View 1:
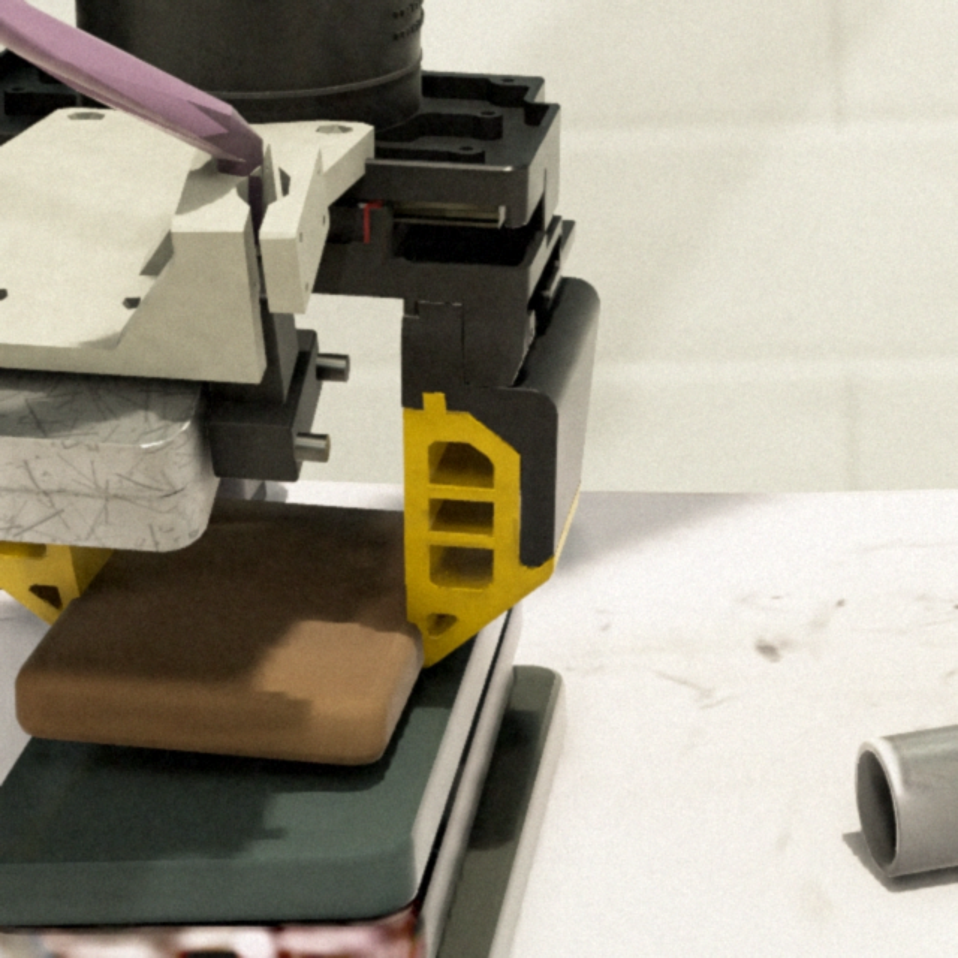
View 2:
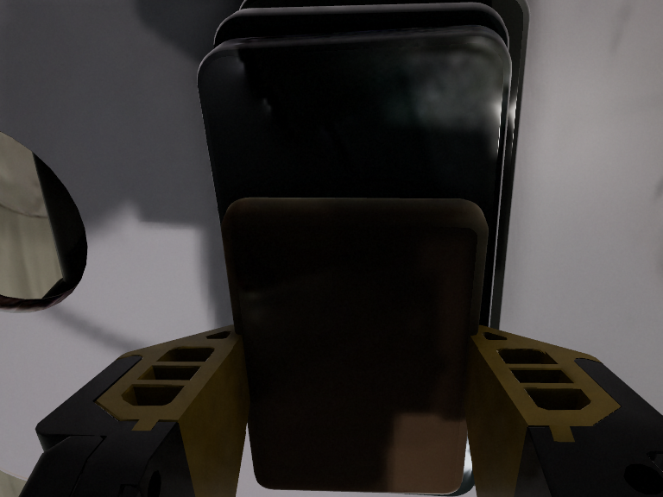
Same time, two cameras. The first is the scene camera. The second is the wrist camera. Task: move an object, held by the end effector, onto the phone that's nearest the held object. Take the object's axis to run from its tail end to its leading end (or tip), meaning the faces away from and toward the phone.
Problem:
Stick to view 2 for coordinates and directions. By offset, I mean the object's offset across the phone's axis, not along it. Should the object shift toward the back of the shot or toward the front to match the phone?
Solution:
Toward the front

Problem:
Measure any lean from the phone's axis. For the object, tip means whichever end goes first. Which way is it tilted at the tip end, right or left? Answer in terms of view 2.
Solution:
left

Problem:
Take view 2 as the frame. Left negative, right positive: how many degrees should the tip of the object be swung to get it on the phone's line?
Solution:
5°

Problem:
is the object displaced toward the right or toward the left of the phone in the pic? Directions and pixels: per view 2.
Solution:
toward the right
